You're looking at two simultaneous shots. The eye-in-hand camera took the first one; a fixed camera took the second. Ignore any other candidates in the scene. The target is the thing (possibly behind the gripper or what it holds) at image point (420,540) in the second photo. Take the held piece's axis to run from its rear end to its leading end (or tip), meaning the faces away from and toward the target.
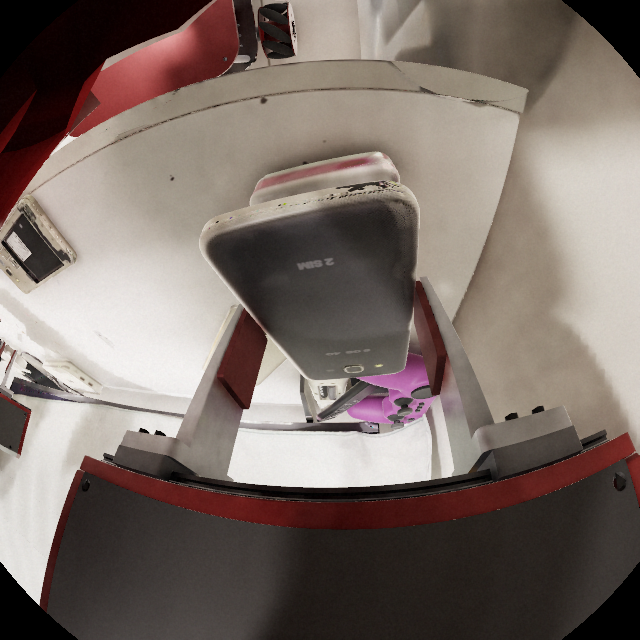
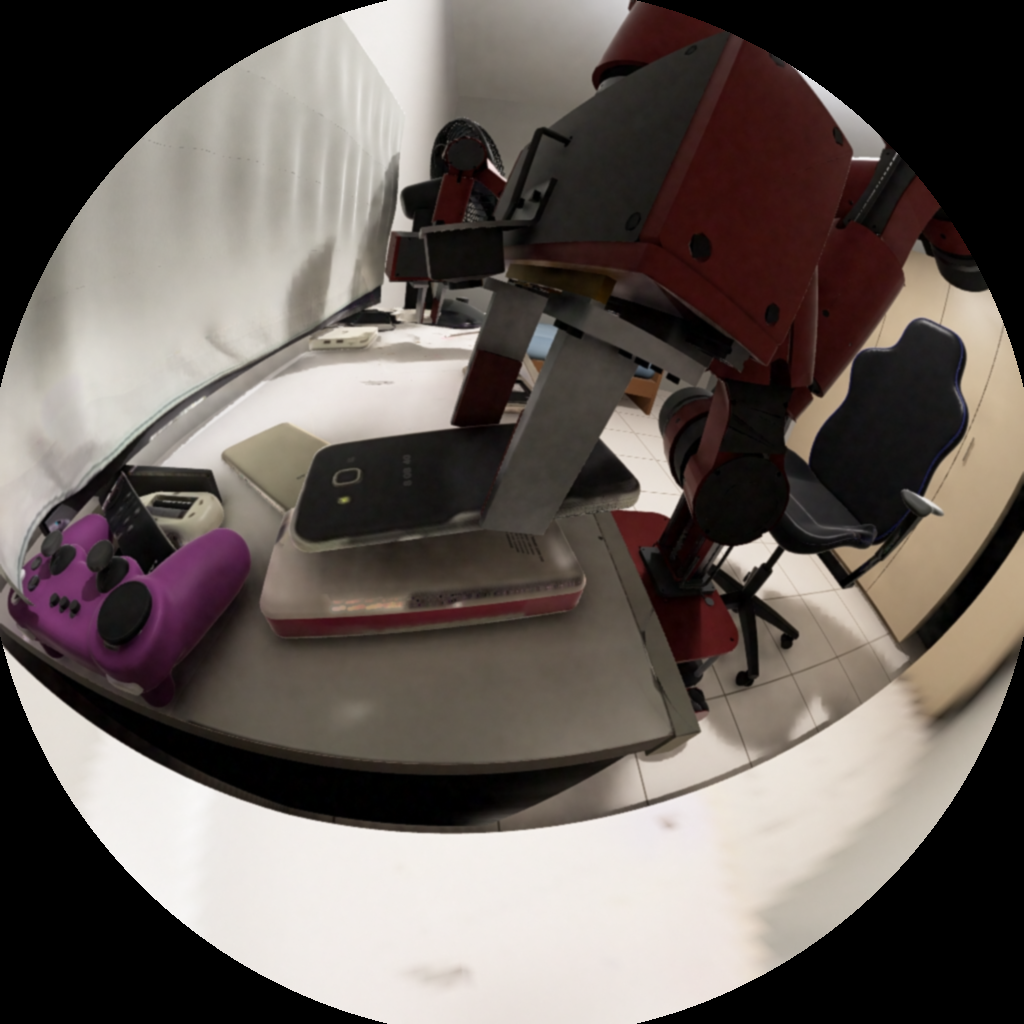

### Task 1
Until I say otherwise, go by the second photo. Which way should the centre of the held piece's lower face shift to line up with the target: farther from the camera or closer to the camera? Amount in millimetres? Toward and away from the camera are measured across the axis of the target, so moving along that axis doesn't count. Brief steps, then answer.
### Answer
The second photo: leading end at x=462, y=478, target at x=420, y=540
The first photo: leading end at x=337, y=316, target at x=348, y=294
Let g be the gap along the axis, d the offset away from the second photo's camera, and s the offset to the right in the second photo
s ≈ 18.9 mm
In the second photo it looks 26.8 mm out along the axis: 0.73 g + 0.68 d - 0.05 s = 26.8
In the first photo it looks -6.2 mm across the axis (right is positive): -1.0 d + 0.02 s = -6.2
Solving: g = 31.9 mm, d = 6.6 mm
Answer: Closer, 6.6 mm

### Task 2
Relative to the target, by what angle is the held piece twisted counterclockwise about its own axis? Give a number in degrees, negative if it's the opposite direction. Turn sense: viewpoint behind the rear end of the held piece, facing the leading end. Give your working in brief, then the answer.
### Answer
Across its leading end, its midline runs from x=305, y=499 to x=609, y=462
Matched to the target, that would run from x=305, y=501 to x=608, y=461
So it's rolled about 1° clockwise
Answer: -1

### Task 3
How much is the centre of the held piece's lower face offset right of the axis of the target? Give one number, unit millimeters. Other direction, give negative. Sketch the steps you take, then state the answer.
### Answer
Leading end at x=462, y=478, target at x=420, y=540
Gap along the axis ≈ 32.0 mm
Pushed straight on, it lands at x=458, y=532
Its miss has a component of 38.5 px right
Scale that way ≈ 2.04 px/mm
Offset = 38.5 / 2.04 = 18.9 mm
Answer: +18.9

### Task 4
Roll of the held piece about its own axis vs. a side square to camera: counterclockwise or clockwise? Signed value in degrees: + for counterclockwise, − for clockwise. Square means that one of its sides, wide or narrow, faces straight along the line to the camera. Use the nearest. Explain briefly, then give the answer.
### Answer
Across its leading end, its midline runs from x=305, y=499 to x=609, y=462
Square to the camera, that would run from x=309, y=489 to x=616, y=471
So it's rolled about 7° counterclockwise
Answer: +7
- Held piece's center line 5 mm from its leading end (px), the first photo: x=337, y=325
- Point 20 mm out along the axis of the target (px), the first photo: x=350, y=319
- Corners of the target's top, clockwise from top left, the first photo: x=251, y=203, x=393, y=174, x=402, y=347, x=324, y=357
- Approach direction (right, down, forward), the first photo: [0.02, -0.80, 0.60]
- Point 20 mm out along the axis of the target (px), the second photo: x=419, y=507
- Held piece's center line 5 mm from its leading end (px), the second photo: x=462, y=468
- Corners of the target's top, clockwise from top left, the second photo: x=287, y=505, x=540, y=493, x=585, y=576, x=260, y=603
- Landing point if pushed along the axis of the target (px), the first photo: x=336, y=272
